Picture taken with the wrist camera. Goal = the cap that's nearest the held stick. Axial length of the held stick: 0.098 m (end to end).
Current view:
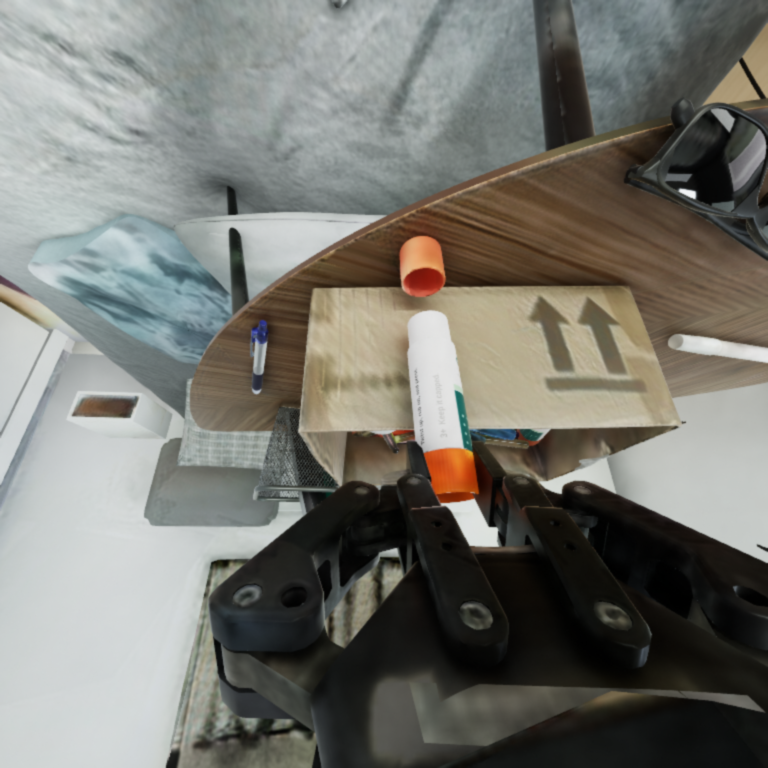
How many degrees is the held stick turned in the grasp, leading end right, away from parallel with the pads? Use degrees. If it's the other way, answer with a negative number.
-2

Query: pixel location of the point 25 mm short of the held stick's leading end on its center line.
(432, 359)

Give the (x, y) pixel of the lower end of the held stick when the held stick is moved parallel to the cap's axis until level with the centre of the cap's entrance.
(424, 290)

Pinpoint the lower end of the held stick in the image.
(427, 324)

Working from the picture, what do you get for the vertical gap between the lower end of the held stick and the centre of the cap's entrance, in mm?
25

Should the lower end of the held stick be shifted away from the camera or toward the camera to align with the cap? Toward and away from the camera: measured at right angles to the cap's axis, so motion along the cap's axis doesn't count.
toward

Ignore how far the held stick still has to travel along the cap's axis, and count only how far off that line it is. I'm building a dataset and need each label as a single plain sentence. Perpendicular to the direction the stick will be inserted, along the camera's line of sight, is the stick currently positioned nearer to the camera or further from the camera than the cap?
It is positioned further from the camera.

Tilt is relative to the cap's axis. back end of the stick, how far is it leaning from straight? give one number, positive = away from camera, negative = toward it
-4°

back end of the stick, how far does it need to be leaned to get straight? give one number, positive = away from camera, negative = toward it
+4°

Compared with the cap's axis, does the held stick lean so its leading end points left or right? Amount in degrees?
1° left

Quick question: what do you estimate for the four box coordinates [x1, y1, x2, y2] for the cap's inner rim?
[403, 268, 443, 295]

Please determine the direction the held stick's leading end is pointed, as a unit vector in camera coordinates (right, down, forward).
[-0.04, -0.87, 0.49]

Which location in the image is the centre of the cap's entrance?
(423, 282)

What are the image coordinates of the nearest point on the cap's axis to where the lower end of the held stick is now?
(426, 316)
